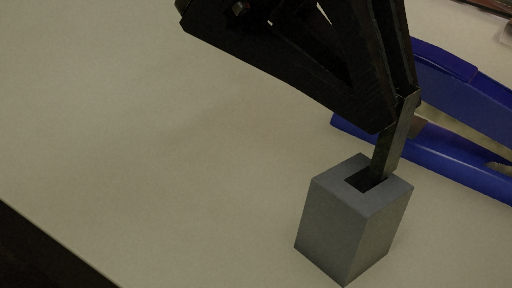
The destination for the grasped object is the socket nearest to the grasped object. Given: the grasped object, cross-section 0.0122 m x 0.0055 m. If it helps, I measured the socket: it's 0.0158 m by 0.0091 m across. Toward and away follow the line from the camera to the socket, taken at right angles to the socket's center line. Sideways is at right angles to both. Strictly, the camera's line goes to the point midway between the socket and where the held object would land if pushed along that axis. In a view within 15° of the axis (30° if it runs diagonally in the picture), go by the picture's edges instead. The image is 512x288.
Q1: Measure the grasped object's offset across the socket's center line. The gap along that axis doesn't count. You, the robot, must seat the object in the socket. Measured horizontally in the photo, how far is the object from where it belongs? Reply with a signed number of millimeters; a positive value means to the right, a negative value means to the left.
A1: +5 mm

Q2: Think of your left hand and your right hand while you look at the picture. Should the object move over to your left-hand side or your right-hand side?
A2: It should move over to the left-hand side.

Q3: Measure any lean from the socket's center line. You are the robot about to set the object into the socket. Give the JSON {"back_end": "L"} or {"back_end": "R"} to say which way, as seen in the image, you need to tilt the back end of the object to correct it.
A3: {"back_end": "R"}

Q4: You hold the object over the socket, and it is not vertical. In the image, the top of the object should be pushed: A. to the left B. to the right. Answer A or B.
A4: B

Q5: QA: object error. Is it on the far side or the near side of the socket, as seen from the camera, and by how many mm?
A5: Far side, 6 mm

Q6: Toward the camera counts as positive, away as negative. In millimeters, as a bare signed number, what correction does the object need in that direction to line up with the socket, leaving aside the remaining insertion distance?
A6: 6
